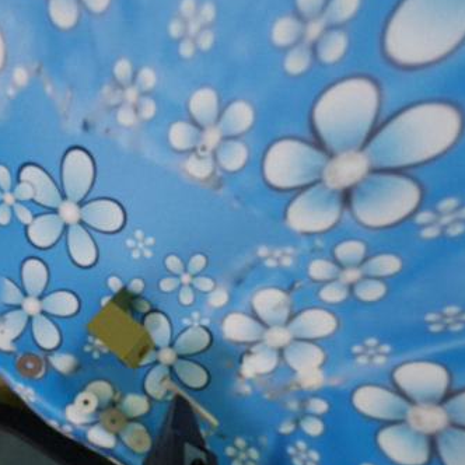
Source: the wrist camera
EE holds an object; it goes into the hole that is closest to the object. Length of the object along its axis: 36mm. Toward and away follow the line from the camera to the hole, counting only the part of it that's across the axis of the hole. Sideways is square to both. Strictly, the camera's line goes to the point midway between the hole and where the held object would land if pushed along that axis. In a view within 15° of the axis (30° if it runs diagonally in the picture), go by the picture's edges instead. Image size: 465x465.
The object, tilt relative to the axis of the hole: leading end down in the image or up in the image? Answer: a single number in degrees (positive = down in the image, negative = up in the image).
-1

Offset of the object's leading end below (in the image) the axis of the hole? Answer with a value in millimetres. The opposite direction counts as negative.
4.7

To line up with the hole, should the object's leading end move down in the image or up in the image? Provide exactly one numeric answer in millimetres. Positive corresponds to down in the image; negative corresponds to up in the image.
-4.7

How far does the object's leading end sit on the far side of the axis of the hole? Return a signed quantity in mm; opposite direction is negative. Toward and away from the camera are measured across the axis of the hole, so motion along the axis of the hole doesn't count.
8.3

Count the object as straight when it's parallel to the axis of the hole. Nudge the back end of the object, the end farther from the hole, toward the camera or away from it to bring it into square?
Toward the camera

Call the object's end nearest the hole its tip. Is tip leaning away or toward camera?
toward
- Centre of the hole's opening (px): (143, 351)
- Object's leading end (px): (162, 378)
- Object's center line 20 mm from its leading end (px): (192, 404)
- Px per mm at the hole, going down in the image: 1.9
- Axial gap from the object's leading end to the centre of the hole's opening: 14.6 mm
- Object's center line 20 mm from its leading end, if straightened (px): (192, 404)
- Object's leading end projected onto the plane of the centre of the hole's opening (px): (142, 361)
